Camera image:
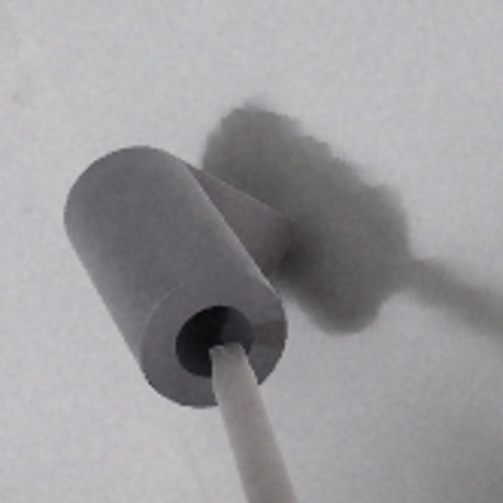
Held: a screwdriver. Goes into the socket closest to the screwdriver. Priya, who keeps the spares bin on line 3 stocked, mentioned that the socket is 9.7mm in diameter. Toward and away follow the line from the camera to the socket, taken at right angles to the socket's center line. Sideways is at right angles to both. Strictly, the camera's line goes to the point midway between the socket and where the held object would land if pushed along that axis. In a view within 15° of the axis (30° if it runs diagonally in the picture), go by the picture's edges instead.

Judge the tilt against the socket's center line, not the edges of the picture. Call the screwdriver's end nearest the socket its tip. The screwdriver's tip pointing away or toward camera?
away
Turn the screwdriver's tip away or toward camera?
toward
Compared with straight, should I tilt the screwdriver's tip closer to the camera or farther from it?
Closer to the camera.
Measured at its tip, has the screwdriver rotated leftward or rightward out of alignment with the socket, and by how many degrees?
Rightward, 6°
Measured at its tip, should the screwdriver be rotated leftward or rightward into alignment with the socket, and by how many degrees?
Leftward, 6°
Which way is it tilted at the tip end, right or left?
right
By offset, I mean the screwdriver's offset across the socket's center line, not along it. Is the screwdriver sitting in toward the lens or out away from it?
in
